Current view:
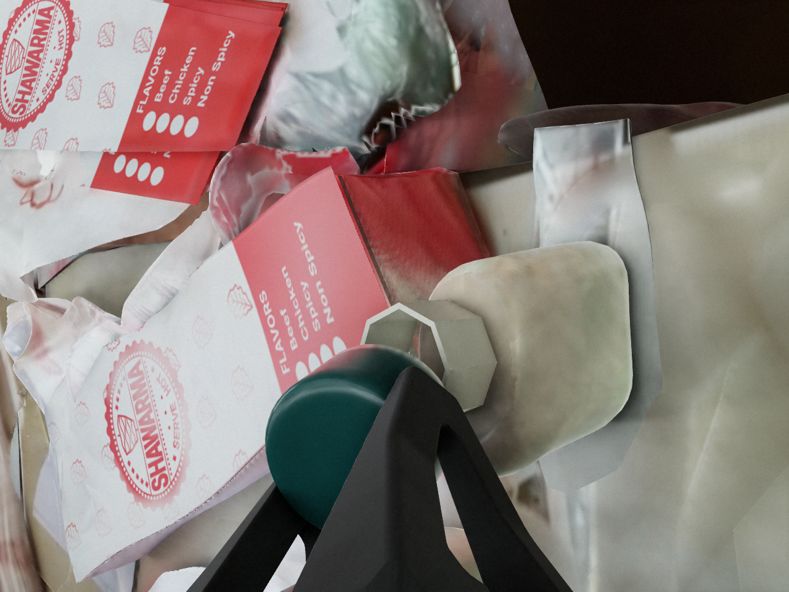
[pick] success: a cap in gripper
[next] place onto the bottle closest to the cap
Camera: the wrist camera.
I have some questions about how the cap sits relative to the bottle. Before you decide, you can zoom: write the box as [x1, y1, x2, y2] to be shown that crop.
[160, 162, 590, 592]
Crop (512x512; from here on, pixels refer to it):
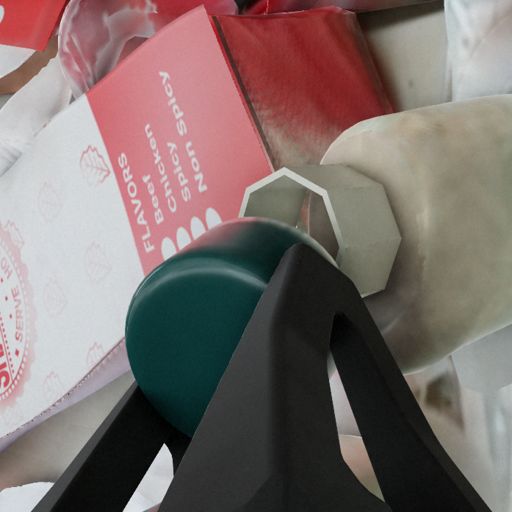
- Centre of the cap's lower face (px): (262, 307)
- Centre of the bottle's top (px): (285, 243)
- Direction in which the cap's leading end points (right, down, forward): [0.34, -0.22, 0.91]
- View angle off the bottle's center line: 42.6°
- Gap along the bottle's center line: 11.1 mm
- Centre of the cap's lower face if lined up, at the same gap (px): (246, 248)
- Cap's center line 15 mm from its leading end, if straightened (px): (203, 320)
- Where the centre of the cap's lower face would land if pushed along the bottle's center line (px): (301, 299)

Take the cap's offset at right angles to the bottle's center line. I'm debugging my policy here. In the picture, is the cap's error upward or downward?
Downward

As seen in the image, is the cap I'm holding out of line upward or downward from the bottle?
downward

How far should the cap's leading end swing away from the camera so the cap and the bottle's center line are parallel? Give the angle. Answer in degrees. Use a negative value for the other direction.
-19.1

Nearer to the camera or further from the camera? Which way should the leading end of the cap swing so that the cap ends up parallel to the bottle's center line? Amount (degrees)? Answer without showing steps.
19.1° nearer

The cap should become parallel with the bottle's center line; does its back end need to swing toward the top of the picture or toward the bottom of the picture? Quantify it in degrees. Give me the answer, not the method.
15.3° up

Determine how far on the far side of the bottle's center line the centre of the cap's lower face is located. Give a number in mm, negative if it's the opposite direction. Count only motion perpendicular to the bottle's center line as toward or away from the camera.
-1.4

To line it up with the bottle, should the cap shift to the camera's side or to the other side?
the other side
